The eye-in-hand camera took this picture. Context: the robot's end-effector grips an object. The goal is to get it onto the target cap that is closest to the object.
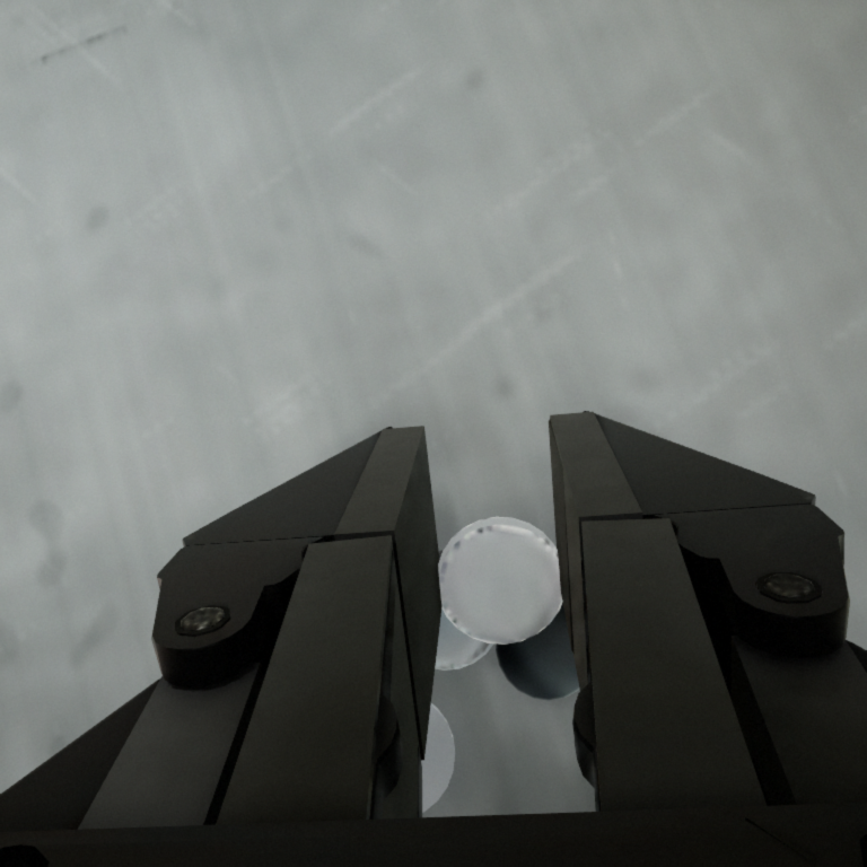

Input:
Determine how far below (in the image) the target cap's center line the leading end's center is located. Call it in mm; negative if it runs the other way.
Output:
-5.3
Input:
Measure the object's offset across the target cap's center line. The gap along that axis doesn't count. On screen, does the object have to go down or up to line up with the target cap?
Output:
Down
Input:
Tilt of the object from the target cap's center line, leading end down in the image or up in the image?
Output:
Up
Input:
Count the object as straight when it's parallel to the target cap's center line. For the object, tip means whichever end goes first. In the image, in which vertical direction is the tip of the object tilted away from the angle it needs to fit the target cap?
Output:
Up
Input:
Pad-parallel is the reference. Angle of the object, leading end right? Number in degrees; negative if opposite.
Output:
-3
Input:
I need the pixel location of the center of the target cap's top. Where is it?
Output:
[443, 609]
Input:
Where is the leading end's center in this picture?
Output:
[500, 578]
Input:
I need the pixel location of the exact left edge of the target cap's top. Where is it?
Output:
[385, 609]
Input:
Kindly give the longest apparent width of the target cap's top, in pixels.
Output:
122
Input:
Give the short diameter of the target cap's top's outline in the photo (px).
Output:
116
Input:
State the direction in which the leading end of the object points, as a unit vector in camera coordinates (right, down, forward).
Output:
[0.04, -0.17, 0.99]
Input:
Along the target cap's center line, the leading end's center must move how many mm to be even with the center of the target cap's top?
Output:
Unclear from nearly end-on: roughly 5 to 18 mm. A side view would help.
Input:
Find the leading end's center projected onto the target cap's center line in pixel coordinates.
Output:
[435, 614]
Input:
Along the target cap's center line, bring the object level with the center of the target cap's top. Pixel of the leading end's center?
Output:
[504, 576]
